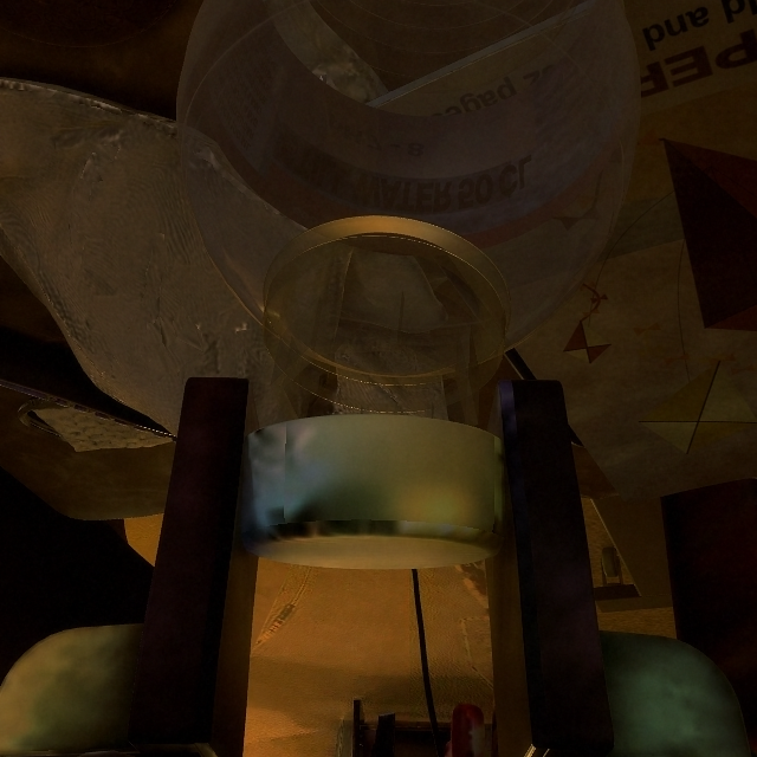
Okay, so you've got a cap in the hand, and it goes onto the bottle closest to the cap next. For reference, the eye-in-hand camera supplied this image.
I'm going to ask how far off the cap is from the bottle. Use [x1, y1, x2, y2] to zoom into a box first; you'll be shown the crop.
[260, 260, 700, 700]
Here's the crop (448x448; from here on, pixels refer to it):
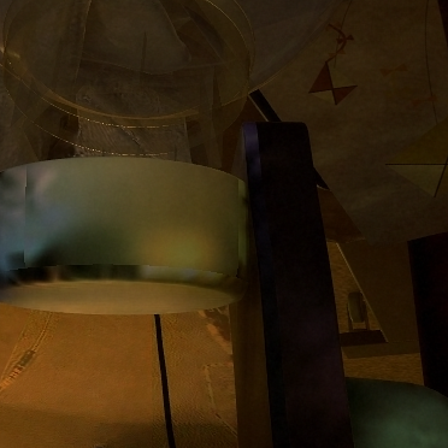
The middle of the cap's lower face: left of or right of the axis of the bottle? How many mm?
0 mm
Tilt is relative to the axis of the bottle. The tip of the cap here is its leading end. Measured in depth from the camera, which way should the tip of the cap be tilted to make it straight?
Away from the camera
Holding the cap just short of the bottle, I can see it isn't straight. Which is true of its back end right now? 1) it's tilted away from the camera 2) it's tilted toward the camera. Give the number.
1
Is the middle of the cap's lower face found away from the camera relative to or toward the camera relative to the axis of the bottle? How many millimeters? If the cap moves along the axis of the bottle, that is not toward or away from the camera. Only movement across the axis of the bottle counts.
0 mm
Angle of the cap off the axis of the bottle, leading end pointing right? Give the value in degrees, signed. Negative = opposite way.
-5
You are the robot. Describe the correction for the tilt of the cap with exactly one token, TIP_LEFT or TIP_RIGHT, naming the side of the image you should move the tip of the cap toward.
TIP_RIGHT
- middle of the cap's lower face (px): (115, 195)
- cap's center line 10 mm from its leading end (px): (113, 289)
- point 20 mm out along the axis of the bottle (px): (98, 316)
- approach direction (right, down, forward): [0.09, -0.81, 0.58]
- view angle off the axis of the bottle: 56 deg
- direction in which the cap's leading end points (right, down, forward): [0.01, -0.94, 0.33]
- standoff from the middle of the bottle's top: 6 mm
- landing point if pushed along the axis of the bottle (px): (120, 147)
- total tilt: 17 deg
